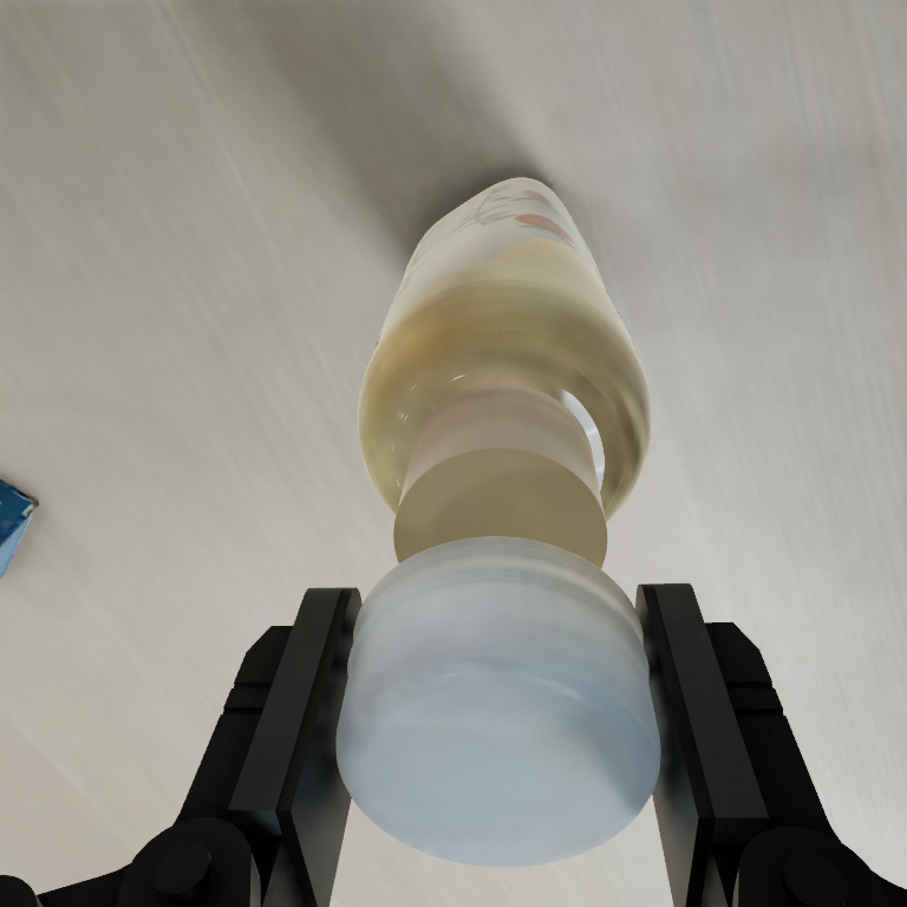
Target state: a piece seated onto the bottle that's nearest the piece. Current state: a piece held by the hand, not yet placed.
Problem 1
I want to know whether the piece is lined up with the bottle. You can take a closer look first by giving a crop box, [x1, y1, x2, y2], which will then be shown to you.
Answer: [260, 390, 740, 870]
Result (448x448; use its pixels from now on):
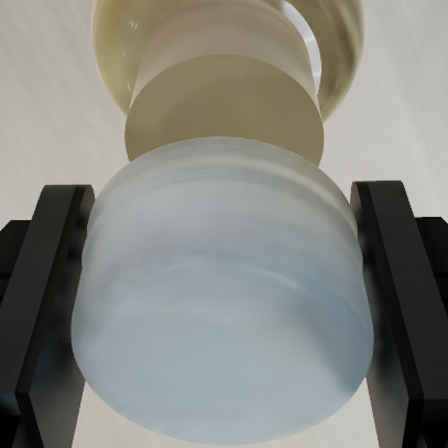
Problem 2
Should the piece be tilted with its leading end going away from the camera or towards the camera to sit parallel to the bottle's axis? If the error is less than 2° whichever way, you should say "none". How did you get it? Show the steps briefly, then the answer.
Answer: Leading end at (221, 244)
20 mm back along its center line: (220, 357)
If it were straight, that would be at (218, 351)
The difference has a component of 5.2 px away from the camera
At about 5.4 px/mm, that's 5.2 / 5.4 = 1.0 mm
Its back end leans asin(1.0 / 20) = 3° that way, so its leading end points towards the camera
=> Away
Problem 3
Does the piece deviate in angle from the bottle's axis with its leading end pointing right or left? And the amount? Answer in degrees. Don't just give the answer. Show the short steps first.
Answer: Leading end at (221, 244)
20 mm back along its center line: (220, 357)
If it were straight, that would be at (218, 351)
The difference has a component of 2.3 px right
At about 7.79 px/mm, that's 2.3 / 7.79 = 0.3 mm
Its back end leans asin(0.3 / 20) = 1° that way, so its leading end points left
=> 1° left
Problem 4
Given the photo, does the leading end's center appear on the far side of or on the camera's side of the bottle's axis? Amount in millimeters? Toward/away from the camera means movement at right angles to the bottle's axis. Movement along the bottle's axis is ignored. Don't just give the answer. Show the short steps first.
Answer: Leading end at (221, 244), bottle at (223, 142)
Gap along the axis ≈ 21.2 mm
Pushed straight on, it lands at (223, 162)
Its miss has a component of 19.5 px away from the camera
Scale that way ≈ 4.64 px/mm
Offset = 19.5 / 4.64 = 4.2 mm
=> 4.2 mm to the far side
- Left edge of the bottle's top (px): (123, 139)
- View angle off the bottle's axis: 34°
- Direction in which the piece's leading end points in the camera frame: [0.06, -0.51, 0.86]
